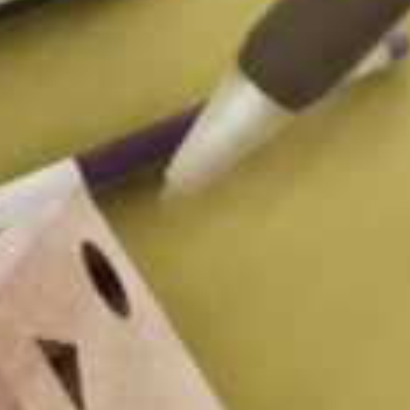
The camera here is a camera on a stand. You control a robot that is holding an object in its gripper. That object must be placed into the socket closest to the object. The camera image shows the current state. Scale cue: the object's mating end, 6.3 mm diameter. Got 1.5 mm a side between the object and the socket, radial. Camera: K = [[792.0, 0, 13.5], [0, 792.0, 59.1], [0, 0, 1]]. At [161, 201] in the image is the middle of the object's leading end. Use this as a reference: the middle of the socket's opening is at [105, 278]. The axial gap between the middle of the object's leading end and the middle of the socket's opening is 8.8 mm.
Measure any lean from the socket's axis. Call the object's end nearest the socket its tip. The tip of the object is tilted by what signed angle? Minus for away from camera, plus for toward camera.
-19°

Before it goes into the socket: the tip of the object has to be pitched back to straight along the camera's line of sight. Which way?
Toward the lens

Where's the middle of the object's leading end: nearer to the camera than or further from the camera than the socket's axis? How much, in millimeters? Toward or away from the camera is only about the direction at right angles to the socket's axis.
further, 4 mm

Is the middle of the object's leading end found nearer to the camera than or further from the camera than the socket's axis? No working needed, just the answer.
further

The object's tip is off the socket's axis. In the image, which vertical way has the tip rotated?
Down

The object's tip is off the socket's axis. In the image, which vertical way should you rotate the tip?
Up

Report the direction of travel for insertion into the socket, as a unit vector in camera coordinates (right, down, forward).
[-0.81, 0.53, 0.25]

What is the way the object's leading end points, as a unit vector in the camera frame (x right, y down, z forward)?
[-0.50, 0.73, 0.46]

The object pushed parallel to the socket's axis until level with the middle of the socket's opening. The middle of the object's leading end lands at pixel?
[96, 238]

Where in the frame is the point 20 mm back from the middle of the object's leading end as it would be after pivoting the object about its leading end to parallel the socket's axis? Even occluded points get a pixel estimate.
[323, 108]
